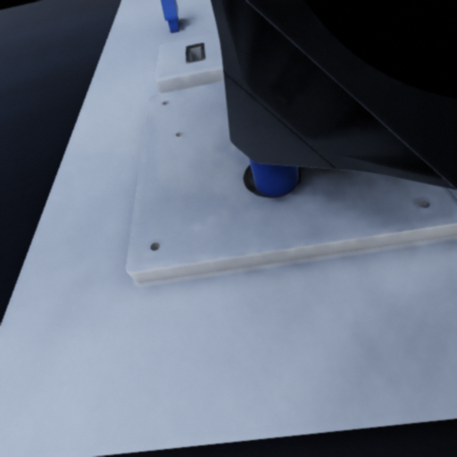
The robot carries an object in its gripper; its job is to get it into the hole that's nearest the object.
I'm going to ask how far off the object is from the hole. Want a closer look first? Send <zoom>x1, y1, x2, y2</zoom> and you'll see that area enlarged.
<zoom>230, 150, 330, 250</zoom>
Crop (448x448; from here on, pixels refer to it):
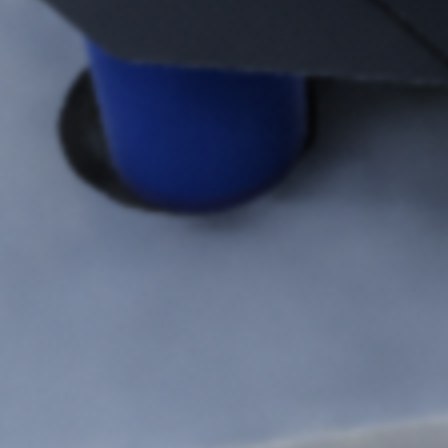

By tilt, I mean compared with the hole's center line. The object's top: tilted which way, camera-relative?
Toward the camera.

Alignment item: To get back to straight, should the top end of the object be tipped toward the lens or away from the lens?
The top end should be tipped 3.5° away from the lens.

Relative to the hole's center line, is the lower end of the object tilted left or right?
right

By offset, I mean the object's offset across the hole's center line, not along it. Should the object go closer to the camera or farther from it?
Farther
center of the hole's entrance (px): [186, 116]
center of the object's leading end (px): [207, 138]
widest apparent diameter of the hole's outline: 202 px
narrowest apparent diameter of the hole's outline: 143 px
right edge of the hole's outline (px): [289, 110]
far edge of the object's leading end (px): [203, 66]
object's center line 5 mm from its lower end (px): [201, 97]
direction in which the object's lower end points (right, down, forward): [0.23, 0.52, 0.83]
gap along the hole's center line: 1 mm
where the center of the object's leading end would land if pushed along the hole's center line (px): [207, 149]
